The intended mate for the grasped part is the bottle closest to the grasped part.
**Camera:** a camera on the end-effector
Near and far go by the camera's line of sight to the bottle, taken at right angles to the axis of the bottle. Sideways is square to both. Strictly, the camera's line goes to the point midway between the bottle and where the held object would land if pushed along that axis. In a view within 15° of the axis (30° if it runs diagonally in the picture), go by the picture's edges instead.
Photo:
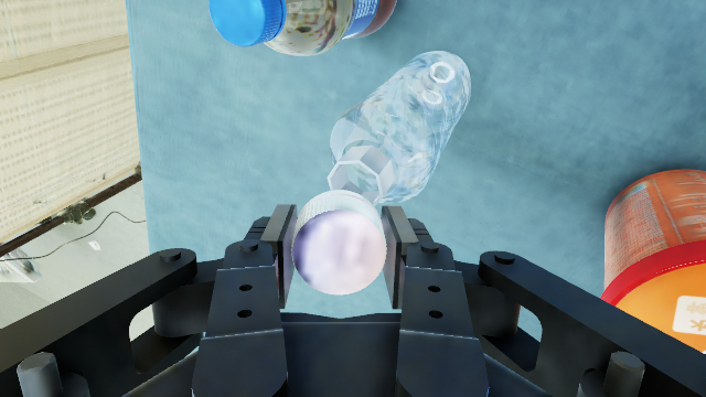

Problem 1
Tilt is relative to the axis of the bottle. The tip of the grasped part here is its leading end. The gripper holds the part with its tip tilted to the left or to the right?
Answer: The tip is tilted to the left.
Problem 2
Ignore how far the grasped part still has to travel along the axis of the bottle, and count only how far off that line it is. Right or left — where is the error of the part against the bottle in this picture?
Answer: Right
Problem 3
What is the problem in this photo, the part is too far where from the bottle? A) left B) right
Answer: B
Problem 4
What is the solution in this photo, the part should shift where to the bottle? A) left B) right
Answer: A
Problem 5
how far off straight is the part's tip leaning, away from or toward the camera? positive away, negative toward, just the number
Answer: +25°
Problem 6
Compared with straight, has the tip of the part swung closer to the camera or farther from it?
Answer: farther
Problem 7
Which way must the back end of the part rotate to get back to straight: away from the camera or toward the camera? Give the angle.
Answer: Away from the camera, 25°
